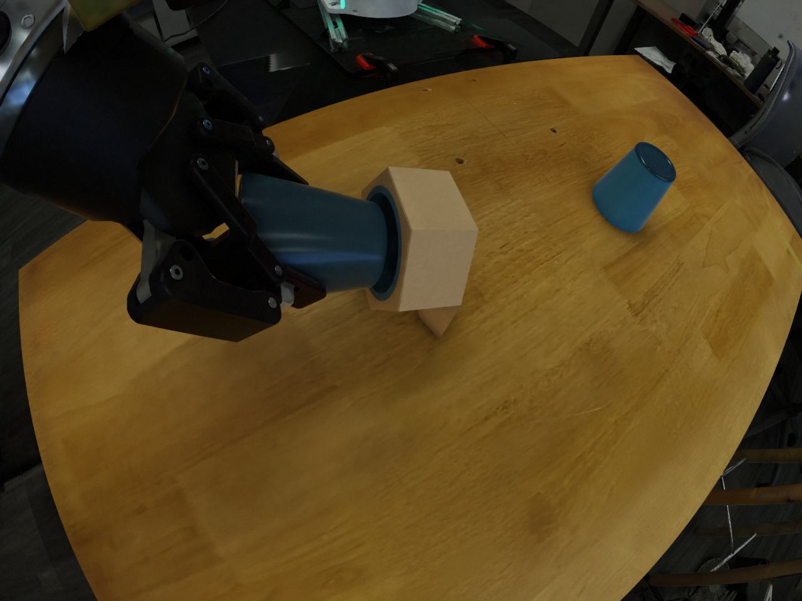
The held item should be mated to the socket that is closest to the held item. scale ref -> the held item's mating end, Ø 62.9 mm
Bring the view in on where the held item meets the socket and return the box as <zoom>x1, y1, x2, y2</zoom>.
<zoom>250, 150, 440, 340</zoom>
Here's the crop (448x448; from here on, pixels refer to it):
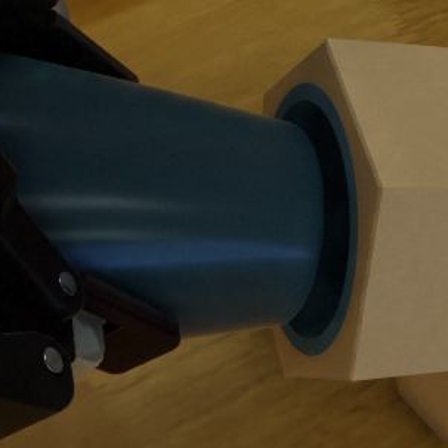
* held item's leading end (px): [283, 224]
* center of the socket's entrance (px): [301, 219]
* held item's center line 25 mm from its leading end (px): [194, 219]
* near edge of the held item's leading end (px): [327, 224]
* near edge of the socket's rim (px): [349, 218]
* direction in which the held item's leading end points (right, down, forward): [0.89, 0.00, 0.46]
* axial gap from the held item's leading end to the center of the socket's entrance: 4.9 mm
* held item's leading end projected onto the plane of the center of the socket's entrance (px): [300, 224]

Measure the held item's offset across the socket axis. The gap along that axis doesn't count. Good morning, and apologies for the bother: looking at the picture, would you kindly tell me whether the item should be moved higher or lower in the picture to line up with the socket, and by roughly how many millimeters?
Higher, by 1.2 mm

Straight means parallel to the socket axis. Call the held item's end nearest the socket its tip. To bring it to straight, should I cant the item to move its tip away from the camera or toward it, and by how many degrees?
Tip toward the camera, 3.1°

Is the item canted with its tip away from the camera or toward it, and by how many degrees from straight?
Tip away from the camera, 3.1°
